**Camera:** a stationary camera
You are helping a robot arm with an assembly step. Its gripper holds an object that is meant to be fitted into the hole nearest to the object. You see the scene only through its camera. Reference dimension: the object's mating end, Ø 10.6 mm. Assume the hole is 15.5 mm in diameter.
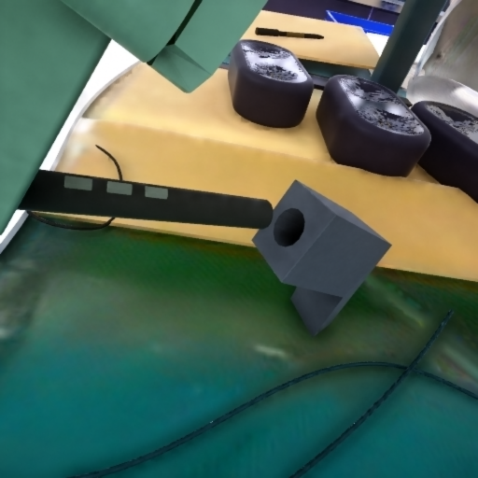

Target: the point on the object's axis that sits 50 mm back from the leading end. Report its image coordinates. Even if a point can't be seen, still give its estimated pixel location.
(112, 198)

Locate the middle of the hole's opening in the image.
(288, 227)

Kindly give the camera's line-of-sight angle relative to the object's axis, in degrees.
58°

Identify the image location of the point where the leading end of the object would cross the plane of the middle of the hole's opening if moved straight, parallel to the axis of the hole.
(291, 225)

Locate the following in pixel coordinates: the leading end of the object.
(266, 214)

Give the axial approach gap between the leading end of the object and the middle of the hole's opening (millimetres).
13.9 mm

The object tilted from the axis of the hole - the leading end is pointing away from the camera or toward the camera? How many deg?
toward, 8°
